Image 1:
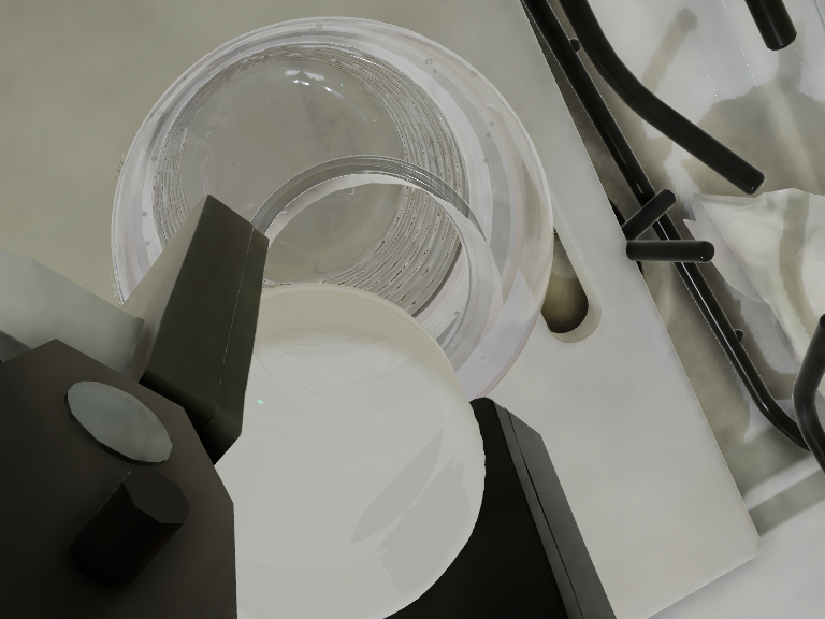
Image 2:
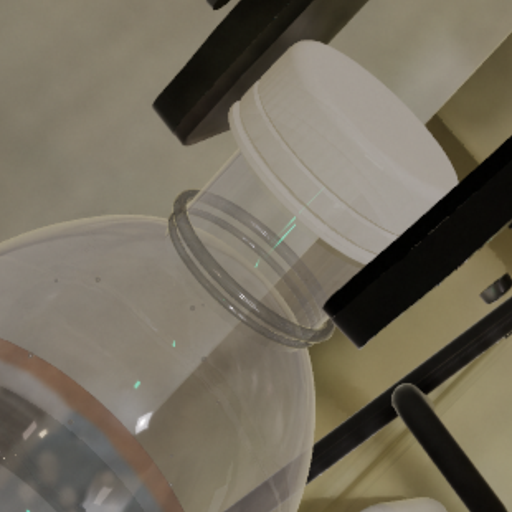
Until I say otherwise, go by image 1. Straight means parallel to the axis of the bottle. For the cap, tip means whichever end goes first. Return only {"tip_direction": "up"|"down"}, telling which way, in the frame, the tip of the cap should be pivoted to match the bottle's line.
{"tip_direction": "down"}
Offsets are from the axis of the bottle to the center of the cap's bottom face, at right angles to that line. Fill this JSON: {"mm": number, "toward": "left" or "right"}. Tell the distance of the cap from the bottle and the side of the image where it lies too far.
{"mm": 6.9, "toward": "left"}
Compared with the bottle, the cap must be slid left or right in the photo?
Right
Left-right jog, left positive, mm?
-6.9 mm
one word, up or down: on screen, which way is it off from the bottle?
down
